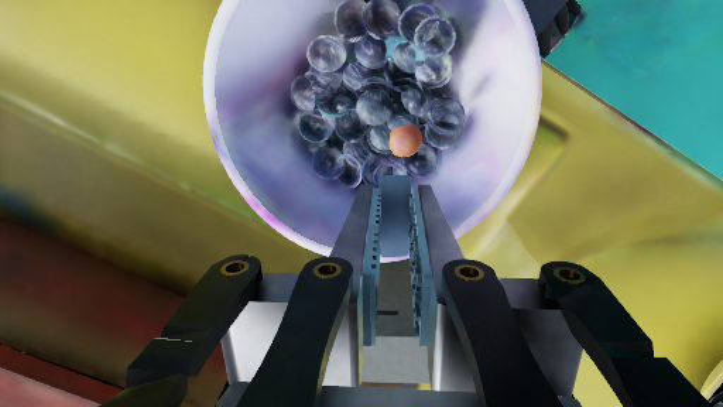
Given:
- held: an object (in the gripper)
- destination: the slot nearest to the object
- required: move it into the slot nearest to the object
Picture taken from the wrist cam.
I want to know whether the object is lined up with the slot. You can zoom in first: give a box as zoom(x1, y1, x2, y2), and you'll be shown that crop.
zoom(280, 170, 510, 400)
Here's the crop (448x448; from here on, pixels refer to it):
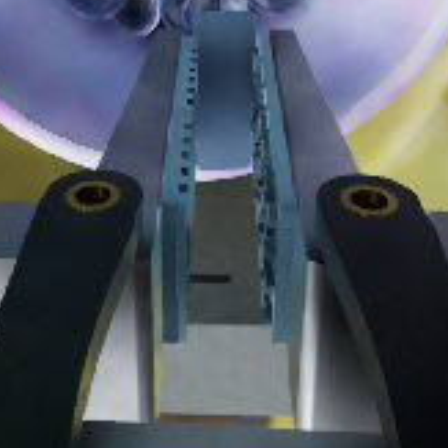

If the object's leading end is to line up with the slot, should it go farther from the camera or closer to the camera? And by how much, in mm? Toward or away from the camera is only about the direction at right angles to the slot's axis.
7 mm farther

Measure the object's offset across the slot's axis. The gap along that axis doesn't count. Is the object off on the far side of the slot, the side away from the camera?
No

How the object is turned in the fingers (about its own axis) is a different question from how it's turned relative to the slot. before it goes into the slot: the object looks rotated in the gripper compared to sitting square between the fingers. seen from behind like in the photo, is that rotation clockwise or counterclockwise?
counterclockwise

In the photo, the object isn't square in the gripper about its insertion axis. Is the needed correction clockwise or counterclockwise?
Clockwise

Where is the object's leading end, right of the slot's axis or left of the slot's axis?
right

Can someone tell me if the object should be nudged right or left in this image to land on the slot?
It should be nudged left.

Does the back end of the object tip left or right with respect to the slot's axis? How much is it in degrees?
1° left

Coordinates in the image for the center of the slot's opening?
(203, 278)

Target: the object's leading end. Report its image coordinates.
(222, 168)

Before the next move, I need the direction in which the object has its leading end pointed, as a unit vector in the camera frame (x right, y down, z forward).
[0.02, 0.91, 0.42]

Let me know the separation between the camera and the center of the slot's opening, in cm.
19.0 cm

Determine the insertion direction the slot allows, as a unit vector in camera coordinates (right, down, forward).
[0.00, 0.91, 0.42]

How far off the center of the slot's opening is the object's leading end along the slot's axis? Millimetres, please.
35 mm

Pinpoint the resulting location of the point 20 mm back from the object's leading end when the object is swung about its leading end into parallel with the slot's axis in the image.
(226, 81)

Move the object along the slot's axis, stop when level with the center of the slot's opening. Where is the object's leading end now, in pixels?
(217, 299)
